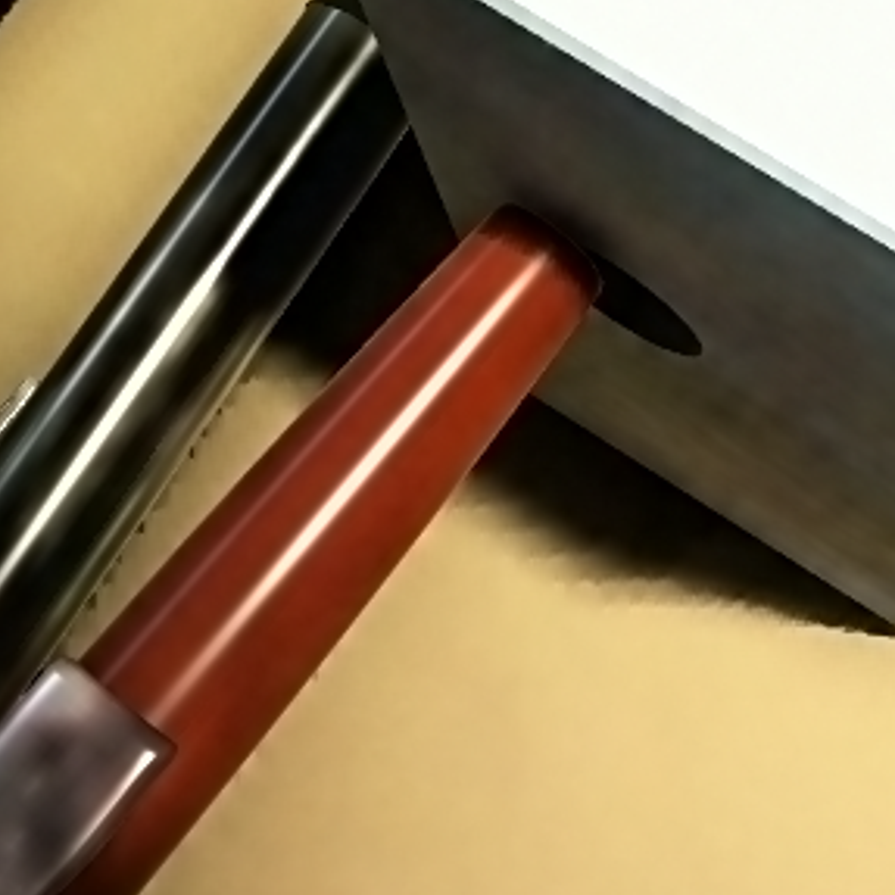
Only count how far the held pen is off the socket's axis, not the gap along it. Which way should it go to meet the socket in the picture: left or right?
Right
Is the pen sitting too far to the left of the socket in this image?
Yes
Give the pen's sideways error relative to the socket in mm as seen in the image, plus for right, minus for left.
-4.6 mm
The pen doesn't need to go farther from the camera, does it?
Yes, it does.
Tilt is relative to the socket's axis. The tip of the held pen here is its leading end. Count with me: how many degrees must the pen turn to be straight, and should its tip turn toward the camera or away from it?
2.2 degrees, away from the camera.
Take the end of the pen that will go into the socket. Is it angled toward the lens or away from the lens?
Toward the lens
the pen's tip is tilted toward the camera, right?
yes
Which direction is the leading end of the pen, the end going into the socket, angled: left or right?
right
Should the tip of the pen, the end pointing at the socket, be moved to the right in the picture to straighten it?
No
